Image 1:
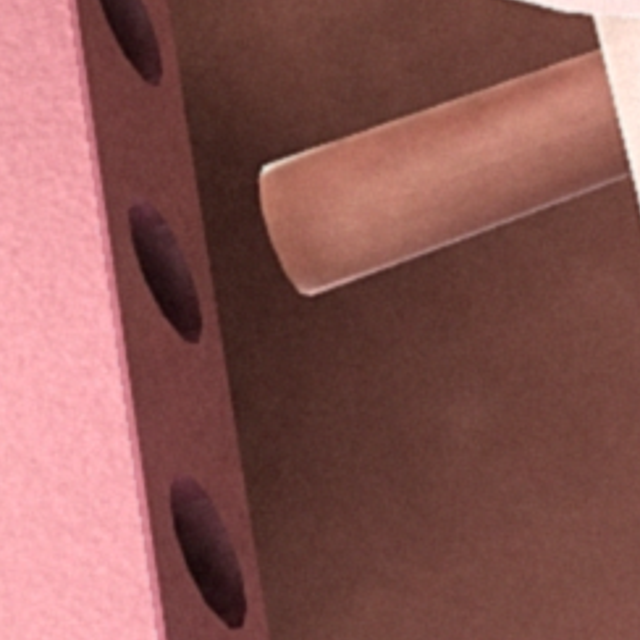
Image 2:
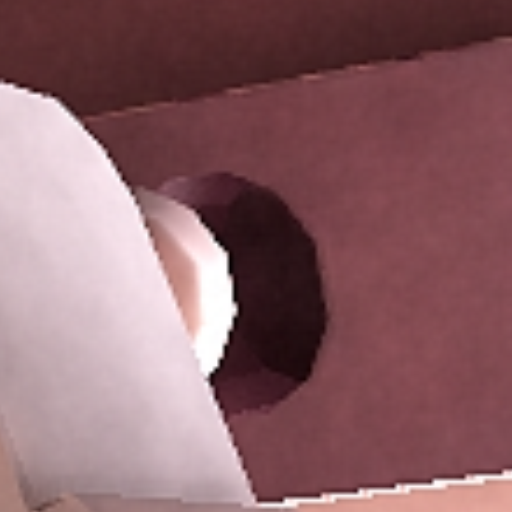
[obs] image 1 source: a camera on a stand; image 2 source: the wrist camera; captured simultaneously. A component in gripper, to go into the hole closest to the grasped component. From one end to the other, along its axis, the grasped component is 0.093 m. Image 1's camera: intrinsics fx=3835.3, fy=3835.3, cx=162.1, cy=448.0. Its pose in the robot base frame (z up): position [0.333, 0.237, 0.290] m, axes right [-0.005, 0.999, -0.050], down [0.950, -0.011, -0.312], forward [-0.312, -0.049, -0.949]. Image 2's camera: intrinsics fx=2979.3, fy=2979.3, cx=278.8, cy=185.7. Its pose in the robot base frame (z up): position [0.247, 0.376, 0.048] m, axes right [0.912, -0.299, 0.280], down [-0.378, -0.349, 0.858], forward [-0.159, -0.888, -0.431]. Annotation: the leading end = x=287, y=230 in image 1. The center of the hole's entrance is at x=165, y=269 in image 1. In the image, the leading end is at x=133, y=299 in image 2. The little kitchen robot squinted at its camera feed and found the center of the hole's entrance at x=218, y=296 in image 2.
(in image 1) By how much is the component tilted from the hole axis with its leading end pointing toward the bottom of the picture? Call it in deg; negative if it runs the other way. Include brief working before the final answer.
Leading end at x=287, y=230
20 mm back along its center line: x=503, y=158
If it were straight, that would be at x=501, y=146
The difference has a component of 12.0 px toward the bottom of the picture
At about 11.82 px/mm, that's 12.0 / 11.82 = 1.0 mm
Its back end leans asin(1.0 / 20) = 3° that way, so its leading end points toward the top of the picture
Answer: -3
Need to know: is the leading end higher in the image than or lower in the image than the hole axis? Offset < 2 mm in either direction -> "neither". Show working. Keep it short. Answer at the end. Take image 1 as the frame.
Leading end at x=287, y=230, hole at x=165, y=269
Gap along the axis ≈ 11.3 mm
Pushed straight in, it lands at x=170, y=276
Its miss has a component of 8.5 px toward the bottom of the picture
Scale that way ≈ 11.5 px/mm
Offset = 8.5 / 11.5 = 0.7 mm
Answer: neither
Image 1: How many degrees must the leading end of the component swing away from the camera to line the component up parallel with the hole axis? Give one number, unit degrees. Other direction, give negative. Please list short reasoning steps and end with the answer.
Leading end at x=287, y=230
20 mm back along its center line: x=503, y=158
If it were straight, that would be at x=501, y=146
The difference has a component of 1.3 px nearer to the camera
At about 2.2 px/mm, that's 1.3 / 2.2 = 0.6 mm
Its back end leans asin(0.6 / 20) = 2° that way, so its leading end points further from the camera
Answer: -2
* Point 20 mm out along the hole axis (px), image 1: x=375, y=187
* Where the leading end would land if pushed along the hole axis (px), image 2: x=219, y=280
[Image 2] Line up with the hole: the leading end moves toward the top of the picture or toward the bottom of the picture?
Down
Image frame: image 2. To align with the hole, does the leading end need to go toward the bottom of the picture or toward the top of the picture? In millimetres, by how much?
Down, 0.9 mm
